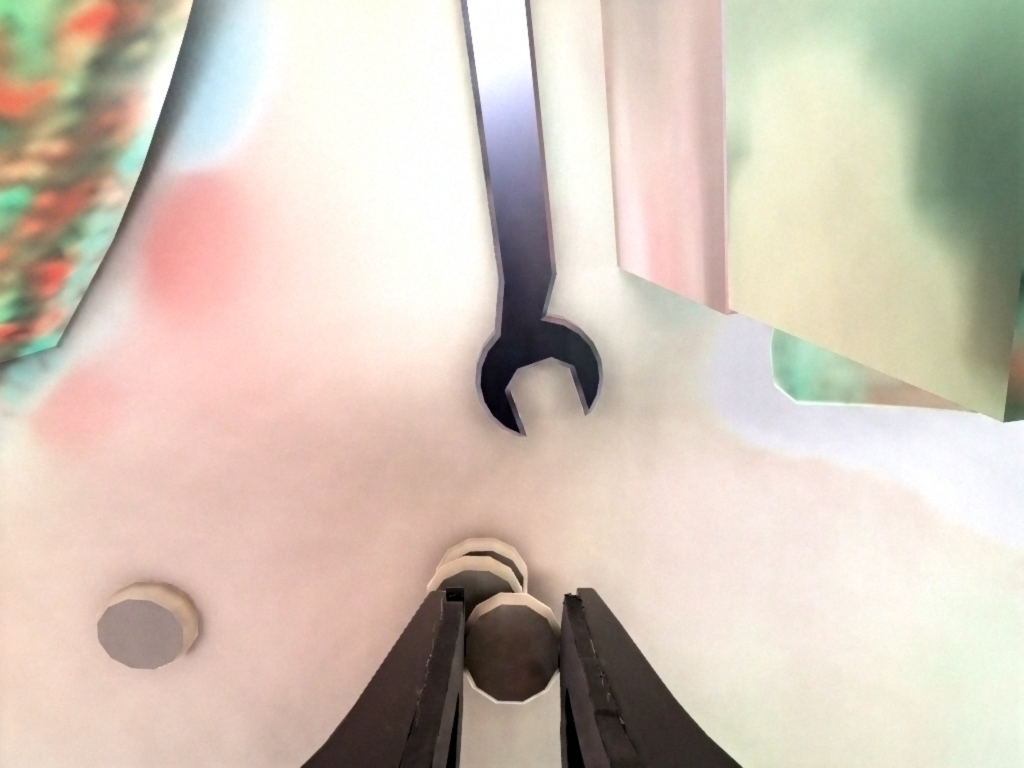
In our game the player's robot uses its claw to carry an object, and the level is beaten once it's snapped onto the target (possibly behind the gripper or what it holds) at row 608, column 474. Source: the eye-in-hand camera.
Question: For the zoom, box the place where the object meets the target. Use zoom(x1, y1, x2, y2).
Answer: zoom(340, 478, 630, 768)
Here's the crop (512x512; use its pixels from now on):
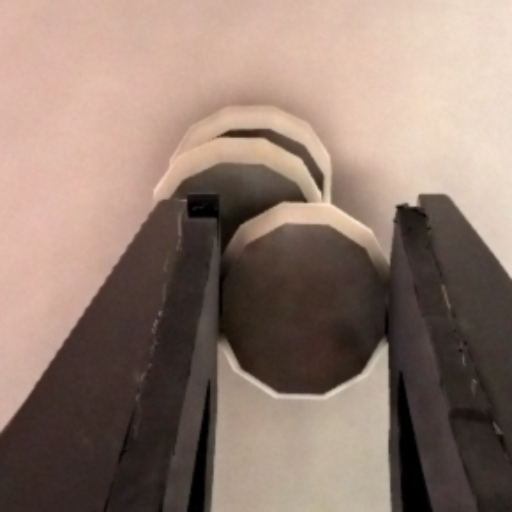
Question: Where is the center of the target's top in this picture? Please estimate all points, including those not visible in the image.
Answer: [236, 230]
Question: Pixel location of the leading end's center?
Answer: [303, 291]
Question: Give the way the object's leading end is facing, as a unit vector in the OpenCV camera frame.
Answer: [-0.01, 0.11, 0.99]
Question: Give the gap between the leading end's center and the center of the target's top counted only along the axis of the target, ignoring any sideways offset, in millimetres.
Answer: 5.4
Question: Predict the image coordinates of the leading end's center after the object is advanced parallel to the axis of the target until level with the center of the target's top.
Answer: [299, 253]
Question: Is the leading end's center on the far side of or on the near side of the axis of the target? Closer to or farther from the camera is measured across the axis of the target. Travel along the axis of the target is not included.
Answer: far side
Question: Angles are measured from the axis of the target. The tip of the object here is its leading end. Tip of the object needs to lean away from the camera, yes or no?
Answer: No
